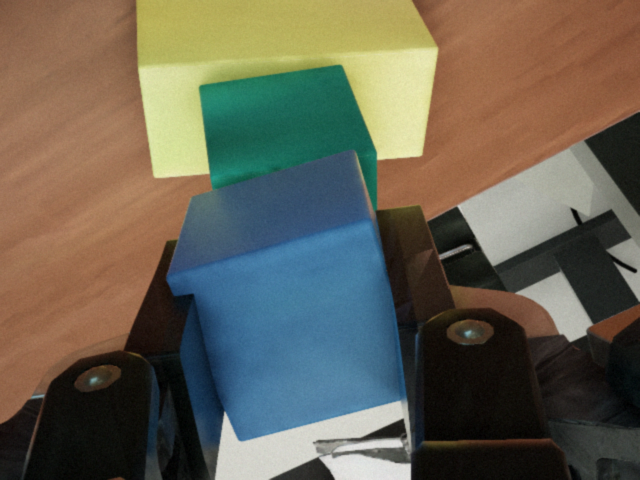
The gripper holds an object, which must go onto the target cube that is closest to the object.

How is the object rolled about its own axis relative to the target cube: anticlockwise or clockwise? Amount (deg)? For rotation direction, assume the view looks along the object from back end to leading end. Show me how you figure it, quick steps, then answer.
Across its leading end, its midline runs from [220, 271] to [378, 225]
Matched to the target cube, that would run from [215, 256] to [381, 240]
So it's rolled about 12° anticlockwise
=> Anticlockwise, 12°

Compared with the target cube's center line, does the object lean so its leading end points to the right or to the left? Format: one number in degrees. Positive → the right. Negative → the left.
5

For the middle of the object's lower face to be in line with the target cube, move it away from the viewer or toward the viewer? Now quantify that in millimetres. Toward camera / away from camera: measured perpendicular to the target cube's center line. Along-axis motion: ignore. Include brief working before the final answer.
Leading end at [298, 248], target cube at [301, 225]
Gap along the axis ≈ 8.1 mm
Pushed straight on, it lands at [291, 218]
Its miss has a component of 9.4 px toward the viewer
Scale that way ≈ 4.05 px/mm
Offset = 9.4 / 4.05 = 2.3 mm
=> Away, 2.3 mm

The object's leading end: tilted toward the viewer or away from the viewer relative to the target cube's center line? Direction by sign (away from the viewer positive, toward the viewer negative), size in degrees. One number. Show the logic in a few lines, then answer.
Leading end at [298, 248]
20 mm back along its center line: [299, 307]
If it were straight, that would be at [319, 336]
The difference has a component of 27.3 px toward the viewer
At about 4.24 px/mm, that's 27.3 / 4.24 = 6.4 mm
Its back end leans asin(6.4 / 20) = 19° that way, so its leading end points away from the viewer
=> 19

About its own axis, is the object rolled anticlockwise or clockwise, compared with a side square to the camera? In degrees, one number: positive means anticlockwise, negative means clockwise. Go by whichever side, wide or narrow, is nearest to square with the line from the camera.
17

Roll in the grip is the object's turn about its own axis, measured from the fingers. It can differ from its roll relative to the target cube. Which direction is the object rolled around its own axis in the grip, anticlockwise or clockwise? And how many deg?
Anticlockwise, 9°
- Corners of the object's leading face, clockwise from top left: [189, 195], [355, 146], [400, 297], [248, 339]
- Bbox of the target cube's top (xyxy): [208, 150, 379, 292]
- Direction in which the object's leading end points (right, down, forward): [-0.03, -0.43, 0.90]
